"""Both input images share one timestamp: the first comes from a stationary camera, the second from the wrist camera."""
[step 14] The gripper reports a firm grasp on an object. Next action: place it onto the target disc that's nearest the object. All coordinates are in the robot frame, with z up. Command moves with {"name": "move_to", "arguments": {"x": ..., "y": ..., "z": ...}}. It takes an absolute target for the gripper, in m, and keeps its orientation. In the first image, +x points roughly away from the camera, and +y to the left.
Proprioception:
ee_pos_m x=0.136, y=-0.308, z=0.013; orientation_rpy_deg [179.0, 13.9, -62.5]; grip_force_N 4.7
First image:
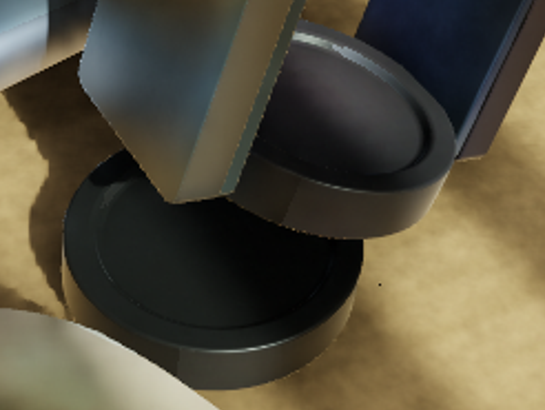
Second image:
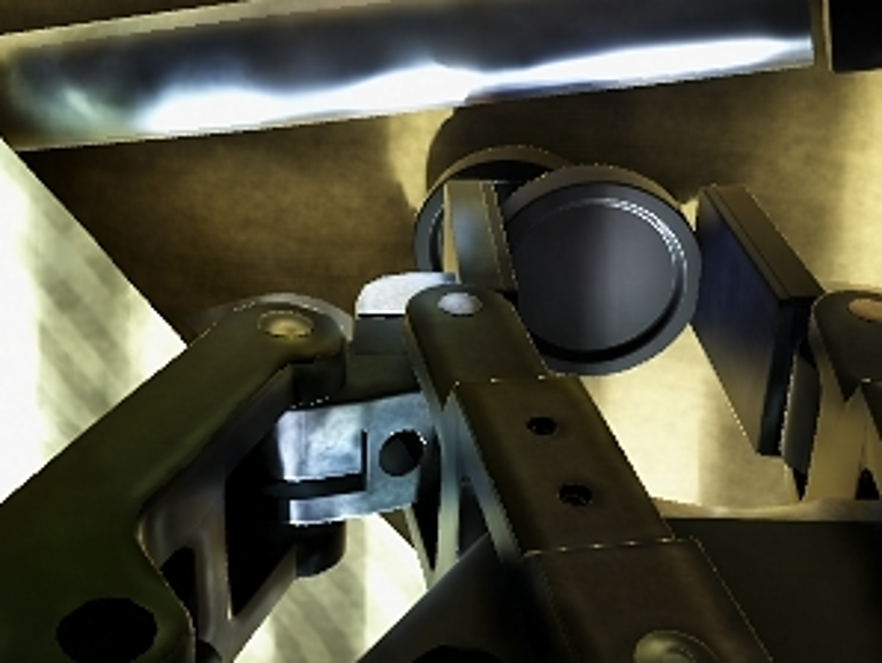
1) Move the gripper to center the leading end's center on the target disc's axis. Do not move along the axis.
{"name": "move_to", "arguments": {"x": 0.128, "y": -0.299, "z": 0.013}}

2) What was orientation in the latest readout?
[179.0, 13.9, -62.5]
